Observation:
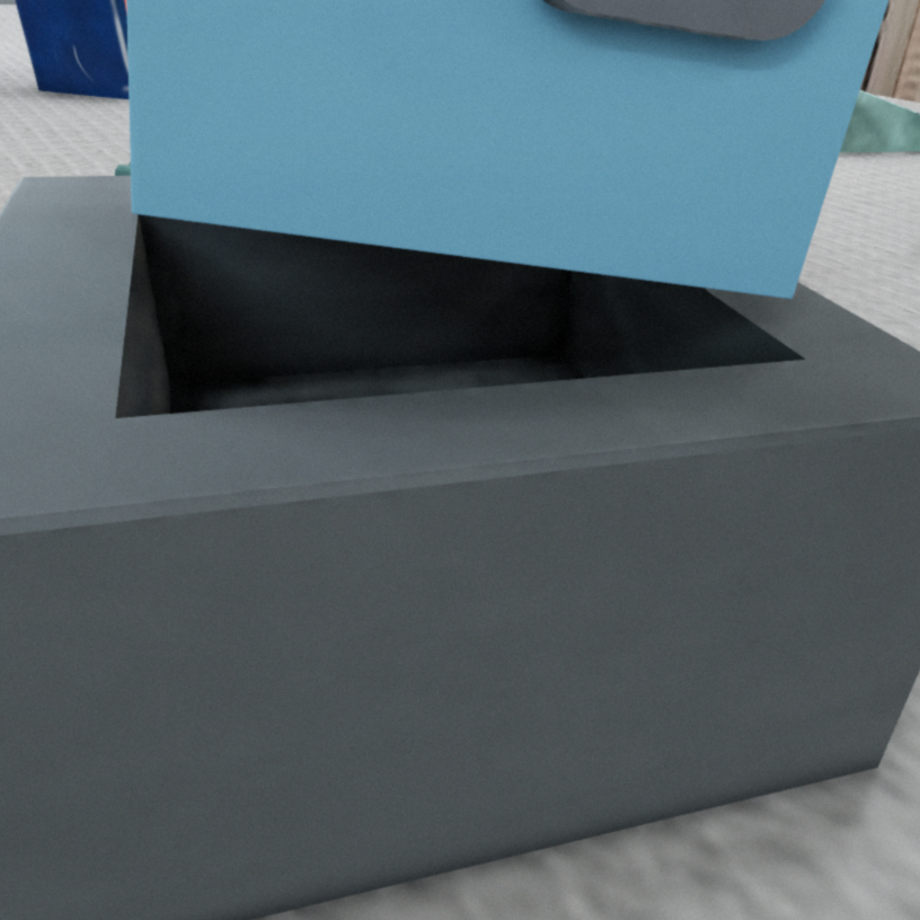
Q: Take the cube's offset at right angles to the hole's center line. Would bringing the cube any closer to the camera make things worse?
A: No

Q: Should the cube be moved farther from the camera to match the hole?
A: No

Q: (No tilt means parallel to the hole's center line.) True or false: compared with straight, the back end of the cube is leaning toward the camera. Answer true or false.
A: false

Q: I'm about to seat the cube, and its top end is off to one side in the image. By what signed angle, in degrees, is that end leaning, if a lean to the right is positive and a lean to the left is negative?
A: 7.9°

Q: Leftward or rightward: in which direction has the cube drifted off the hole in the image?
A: Rightward
